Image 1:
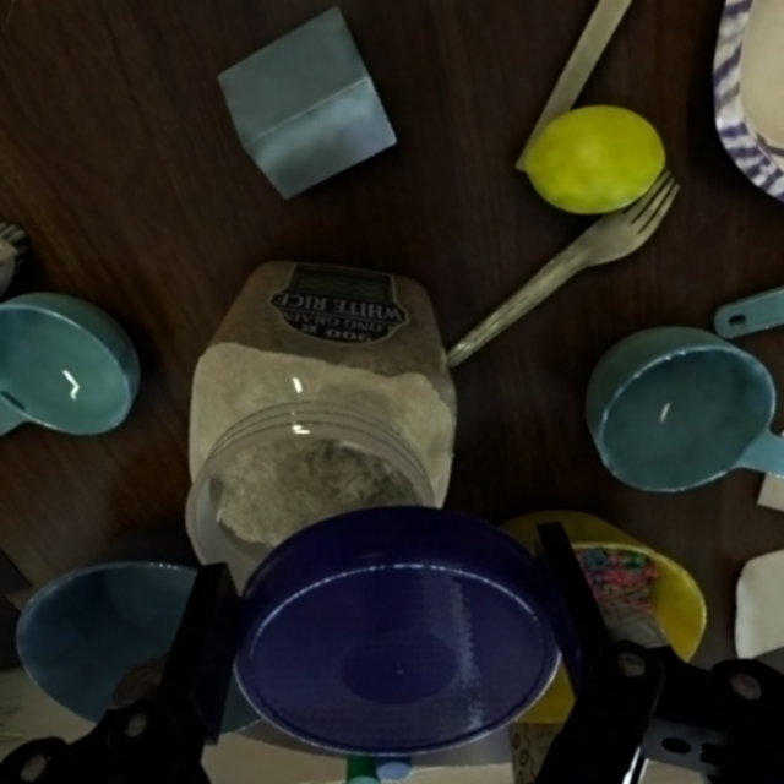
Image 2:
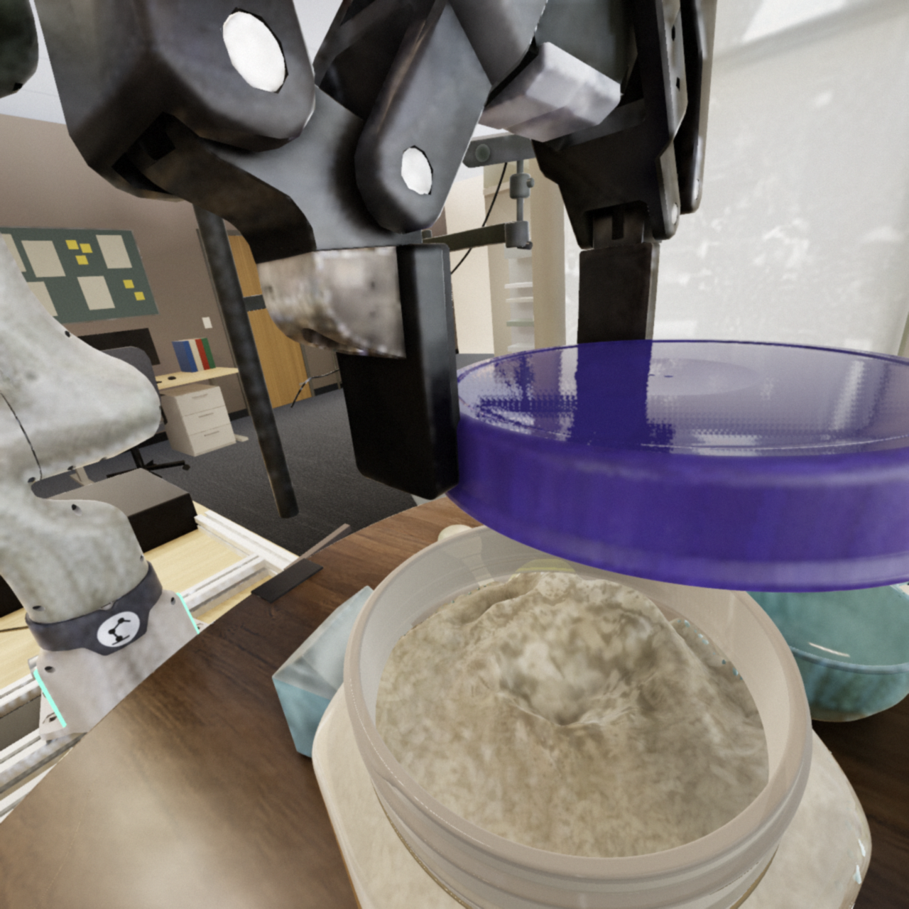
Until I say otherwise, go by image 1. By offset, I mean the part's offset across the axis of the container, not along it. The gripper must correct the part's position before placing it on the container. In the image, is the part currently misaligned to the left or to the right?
To the right

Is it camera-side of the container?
No.

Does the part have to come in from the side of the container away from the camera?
Yes
